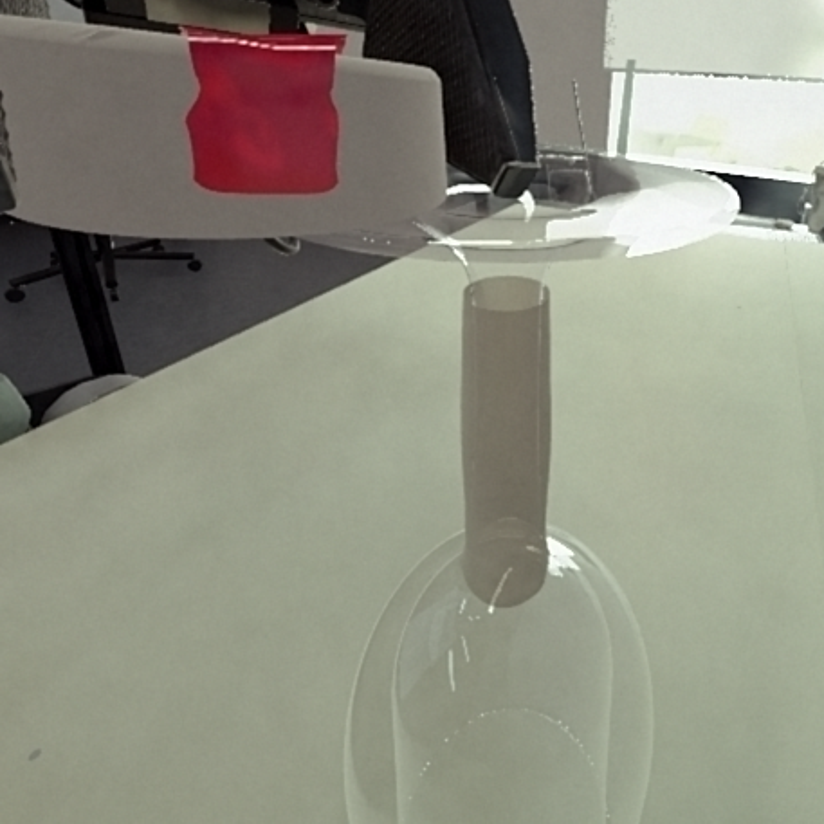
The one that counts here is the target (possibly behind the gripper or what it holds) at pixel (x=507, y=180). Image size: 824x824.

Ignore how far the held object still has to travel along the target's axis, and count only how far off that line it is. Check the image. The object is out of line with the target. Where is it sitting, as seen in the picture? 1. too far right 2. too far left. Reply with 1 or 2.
2
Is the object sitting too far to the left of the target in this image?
Yes
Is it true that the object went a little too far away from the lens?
No
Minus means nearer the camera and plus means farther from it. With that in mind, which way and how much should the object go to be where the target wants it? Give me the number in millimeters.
+12.6 mm
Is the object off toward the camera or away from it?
toward
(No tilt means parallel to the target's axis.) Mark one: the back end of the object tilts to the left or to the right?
right
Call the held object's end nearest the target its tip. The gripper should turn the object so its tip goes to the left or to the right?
So the tip goes to the right.
